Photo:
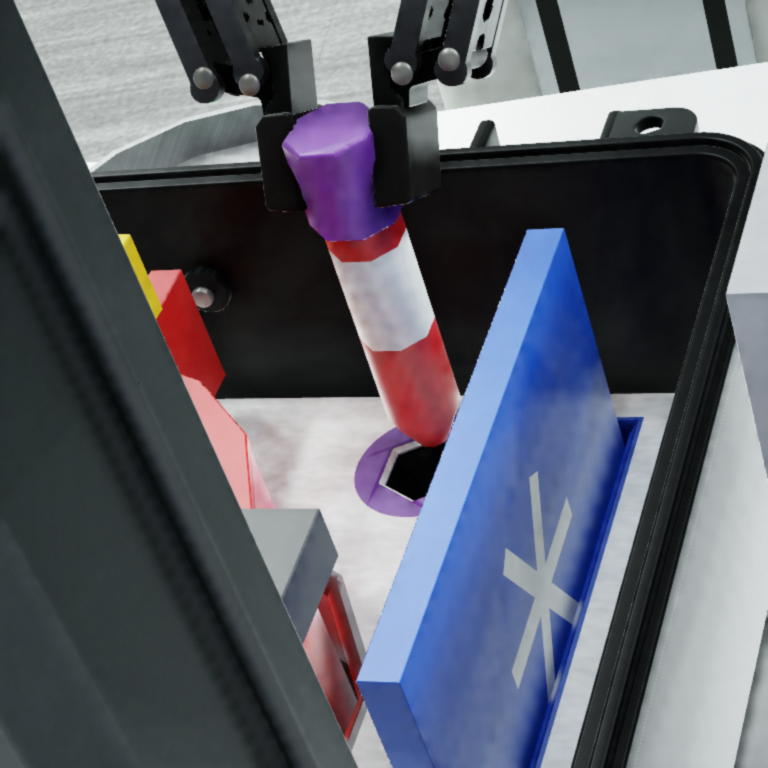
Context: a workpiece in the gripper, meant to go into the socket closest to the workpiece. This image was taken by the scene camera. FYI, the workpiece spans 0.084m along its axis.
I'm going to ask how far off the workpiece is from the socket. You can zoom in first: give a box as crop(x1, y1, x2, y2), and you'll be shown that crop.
crop(300, 210, 610, 520)
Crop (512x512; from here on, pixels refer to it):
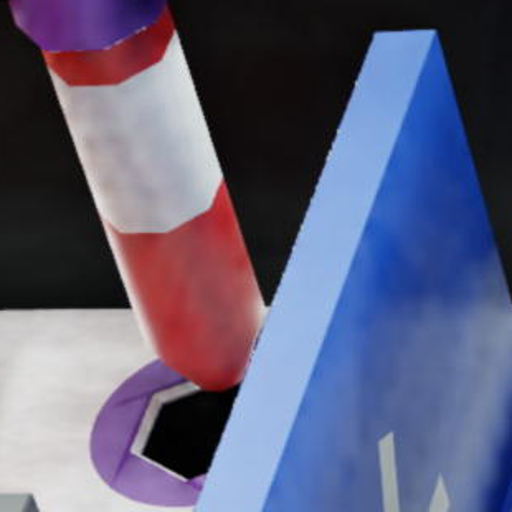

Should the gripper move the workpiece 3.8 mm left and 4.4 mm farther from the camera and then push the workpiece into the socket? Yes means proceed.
No. That move goes the wrong way. Move the workpiece 3.8 mm left and 4.4 mm closer to the camera. Then push it straight in.

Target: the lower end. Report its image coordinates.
[221, 375]

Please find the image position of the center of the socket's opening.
[207, 420]

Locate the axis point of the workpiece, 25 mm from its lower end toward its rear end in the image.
[174, 234]

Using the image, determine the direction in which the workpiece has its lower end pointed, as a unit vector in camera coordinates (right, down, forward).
[0.26, 0.75, 0.61]

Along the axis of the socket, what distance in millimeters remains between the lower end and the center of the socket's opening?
2.9 mm

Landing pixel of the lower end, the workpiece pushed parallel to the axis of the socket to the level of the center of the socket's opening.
[227, 391]
